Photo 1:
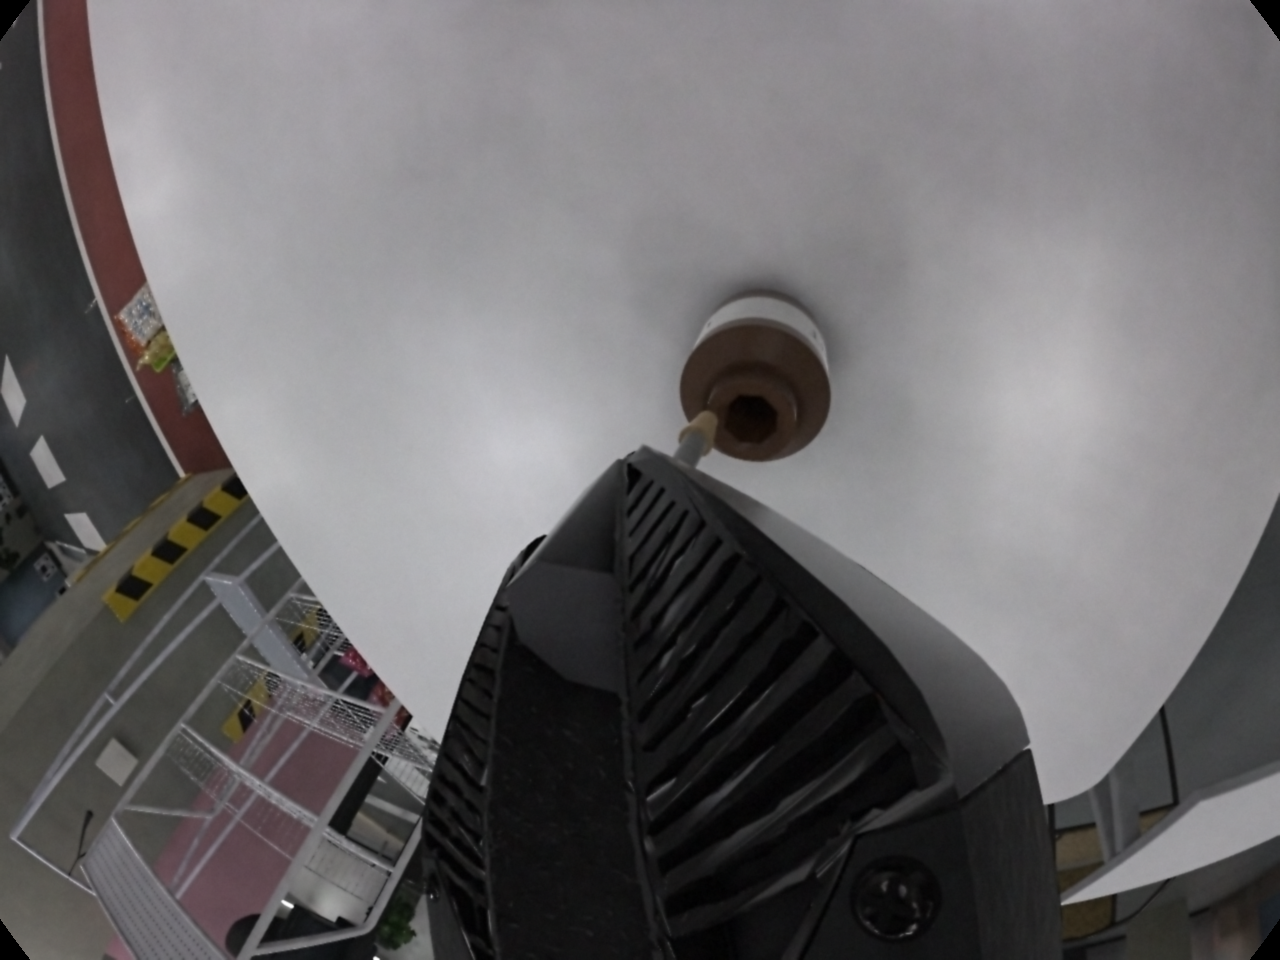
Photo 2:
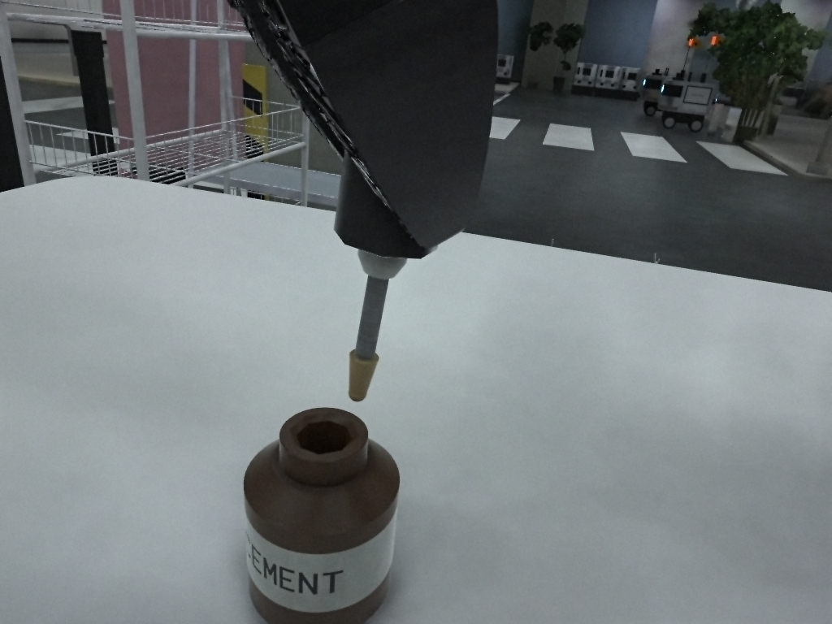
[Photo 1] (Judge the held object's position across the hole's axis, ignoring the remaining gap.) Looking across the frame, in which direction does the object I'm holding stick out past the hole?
To the left.
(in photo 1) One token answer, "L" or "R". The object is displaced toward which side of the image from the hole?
L
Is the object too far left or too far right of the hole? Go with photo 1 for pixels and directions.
left
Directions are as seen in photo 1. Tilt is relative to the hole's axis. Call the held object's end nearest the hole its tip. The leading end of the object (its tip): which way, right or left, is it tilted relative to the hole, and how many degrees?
Right, 4°
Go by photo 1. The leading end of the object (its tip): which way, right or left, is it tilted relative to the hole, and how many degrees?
Right, 4°
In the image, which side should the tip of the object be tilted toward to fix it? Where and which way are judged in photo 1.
Left
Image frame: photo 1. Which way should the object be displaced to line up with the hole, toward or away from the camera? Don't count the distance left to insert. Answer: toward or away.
away
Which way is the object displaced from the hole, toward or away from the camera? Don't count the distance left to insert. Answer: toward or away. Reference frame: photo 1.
toward
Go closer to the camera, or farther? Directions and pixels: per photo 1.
Farther.
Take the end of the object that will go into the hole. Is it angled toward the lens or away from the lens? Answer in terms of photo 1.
Away from the lens
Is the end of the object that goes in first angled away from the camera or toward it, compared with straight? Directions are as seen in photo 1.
away
